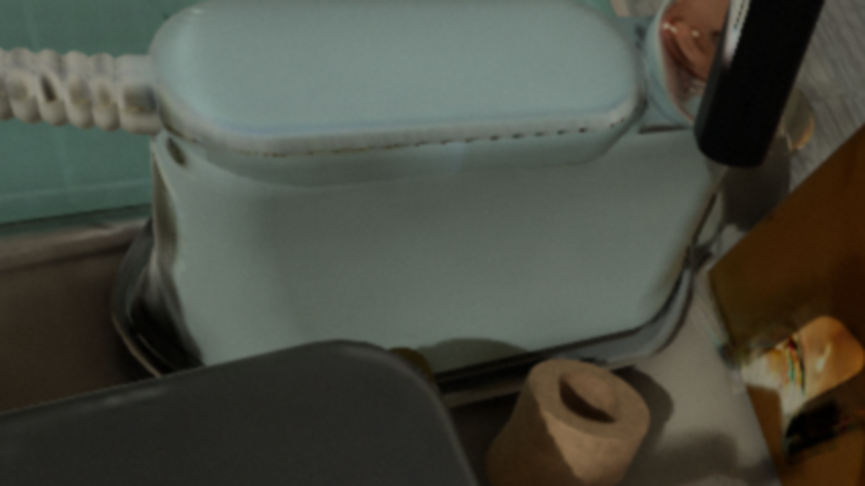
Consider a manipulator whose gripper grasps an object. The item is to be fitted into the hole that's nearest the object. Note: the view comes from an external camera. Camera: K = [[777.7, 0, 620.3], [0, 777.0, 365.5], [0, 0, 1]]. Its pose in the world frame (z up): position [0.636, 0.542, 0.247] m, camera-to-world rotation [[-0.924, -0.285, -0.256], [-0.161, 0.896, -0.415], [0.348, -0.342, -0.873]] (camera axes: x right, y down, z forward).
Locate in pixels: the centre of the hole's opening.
(590, 396)
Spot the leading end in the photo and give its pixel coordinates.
(728, 147)
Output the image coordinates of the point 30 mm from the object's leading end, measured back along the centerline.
(770, 16)
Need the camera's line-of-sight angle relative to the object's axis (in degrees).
65.8°
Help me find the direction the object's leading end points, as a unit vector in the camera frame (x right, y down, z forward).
[-0.20, 0.72, 0.66]
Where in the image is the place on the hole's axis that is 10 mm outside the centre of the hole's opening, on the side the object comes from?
(602, 369)
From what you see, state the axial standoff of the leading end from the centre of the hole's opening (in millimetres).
80 mm
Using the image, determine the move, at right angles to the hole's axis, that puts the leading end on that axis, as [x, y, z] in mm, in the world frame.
[4.0, -4.5, -3.3]
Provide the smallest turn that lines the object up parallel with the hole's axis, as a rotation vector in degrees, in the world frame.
[11, -8, -6]
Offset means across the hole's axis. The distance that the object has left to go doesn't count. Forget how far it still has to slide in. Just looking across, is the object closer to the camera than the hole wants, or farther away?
closer
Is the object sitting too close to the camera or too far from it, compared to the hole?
Too close
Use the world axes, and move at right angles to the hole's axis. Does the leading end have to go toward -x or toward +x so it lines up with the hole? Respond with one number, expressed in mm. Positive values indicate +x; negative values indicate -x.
4
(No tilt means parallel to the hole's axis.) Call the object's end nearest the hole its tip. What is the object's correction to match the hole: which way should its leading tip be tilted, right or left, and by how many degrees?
Left, 6.9 degrees
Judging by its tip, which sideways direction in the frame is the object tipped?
Right
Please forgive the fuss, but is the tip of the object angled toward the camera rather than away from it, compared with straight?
No
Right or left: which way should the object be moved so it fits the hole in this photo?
left
